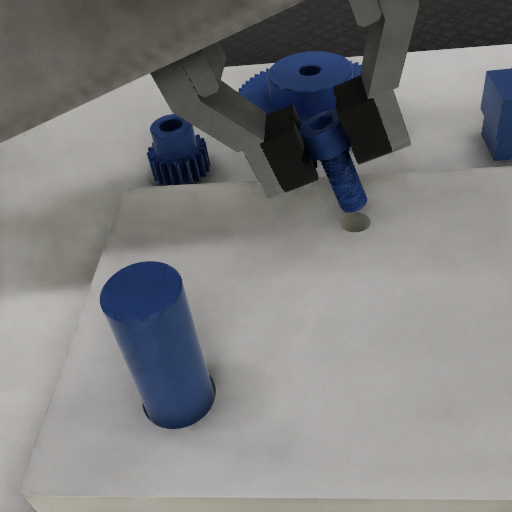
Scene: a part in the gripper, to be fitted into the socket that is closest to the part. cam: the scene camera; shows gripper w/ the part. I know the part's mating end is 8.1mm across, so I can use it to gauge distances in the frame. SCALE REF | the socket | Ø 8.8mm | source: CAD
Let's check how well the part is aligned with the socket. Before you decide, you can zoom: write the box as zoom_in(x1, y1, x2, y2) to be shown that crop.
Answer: zoom_in(280, 90, 440, 250)
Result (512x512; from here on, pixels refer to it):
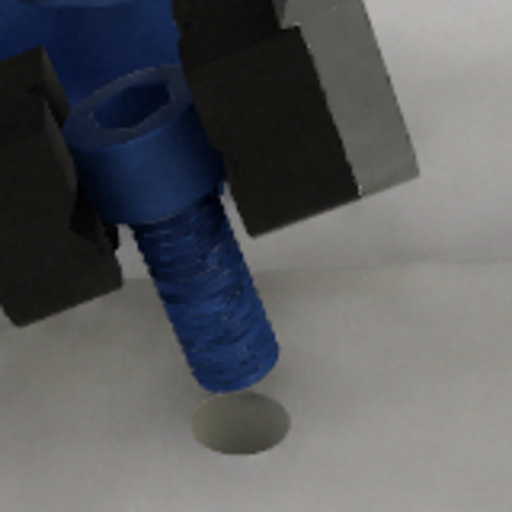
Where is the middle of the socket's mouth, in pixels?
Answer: (240,421)
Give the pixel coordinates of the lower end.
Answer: (237,364)
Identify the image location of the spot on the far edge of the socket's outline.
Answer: (240,390)
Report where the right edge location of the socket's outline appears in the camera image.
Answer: (289,421)
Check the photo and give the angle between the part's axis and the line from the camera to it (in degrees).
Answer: 58 deg
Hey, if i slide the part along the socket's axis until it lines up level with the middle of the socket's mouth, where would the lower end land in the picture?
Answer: (237,403)
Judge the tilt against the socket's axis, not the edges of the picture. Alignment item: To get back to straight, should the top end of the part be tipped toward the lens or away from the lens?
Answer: The top end should be tipped 5° toward the lens.
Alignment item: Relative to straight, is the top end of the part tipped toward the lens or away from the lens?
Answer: The top end is tipped 5° away from the lens.
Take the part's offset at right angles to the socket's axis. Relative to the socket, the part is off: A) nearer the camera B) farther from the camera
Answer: B
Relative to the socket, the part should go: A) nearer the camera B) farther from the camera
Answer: A
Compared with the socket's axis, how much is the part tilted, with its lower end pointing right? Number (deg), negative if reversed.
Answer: 19
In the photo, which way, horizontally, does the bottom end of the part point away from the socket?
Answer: Right
